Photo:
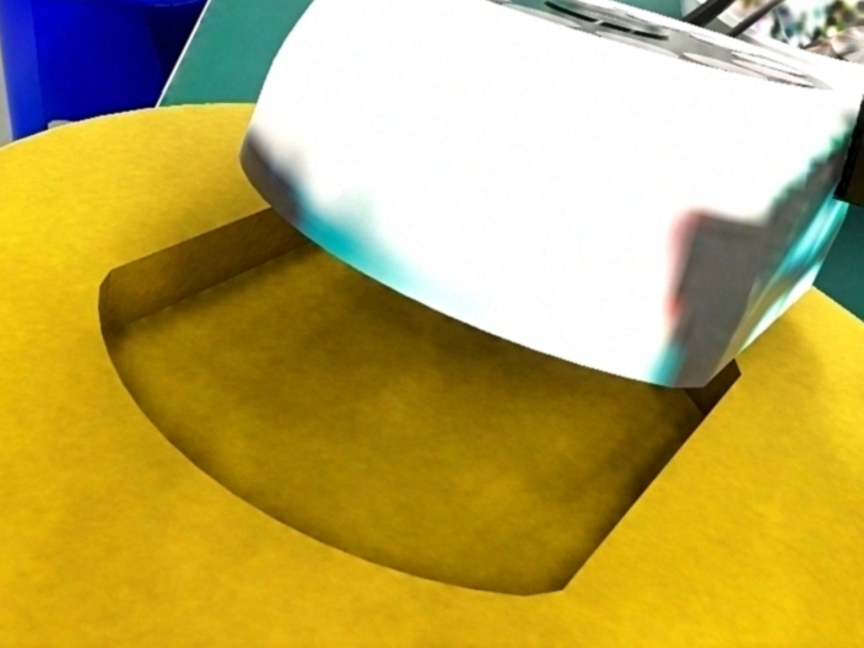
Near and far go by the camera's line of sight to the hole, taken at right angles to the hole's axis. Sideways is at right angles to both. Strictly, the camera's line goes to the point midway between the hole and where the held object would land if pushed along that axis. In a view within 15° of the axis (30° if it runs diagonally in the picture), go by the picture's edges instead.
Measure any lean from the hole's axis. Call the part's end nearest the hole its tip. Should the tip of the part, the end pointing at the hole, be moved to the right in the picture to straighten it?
Yes
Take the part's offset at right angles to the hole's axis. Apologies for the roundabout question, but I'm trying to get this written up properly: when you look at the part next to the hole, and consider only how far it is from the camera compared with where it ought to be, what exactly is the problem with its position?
It's too far from the camera
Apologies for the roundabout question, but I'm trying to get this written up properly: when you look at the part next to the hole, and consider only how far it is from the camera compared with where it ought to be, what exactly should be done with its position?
Move it closer to the camera
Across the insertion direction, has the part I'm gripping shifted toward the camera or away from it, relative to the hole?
It has shifted away from the camera.
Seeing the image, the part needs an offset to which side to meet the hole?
The left
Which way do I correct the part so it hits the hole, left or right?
left
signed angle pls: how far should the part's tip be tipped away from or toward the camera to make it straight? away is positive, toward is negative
+8.0°
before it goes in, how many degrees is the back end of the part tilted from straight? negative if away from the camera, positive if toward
-8.0°
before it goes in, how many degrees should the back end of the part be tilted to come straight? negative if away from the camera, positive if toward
+8.0°
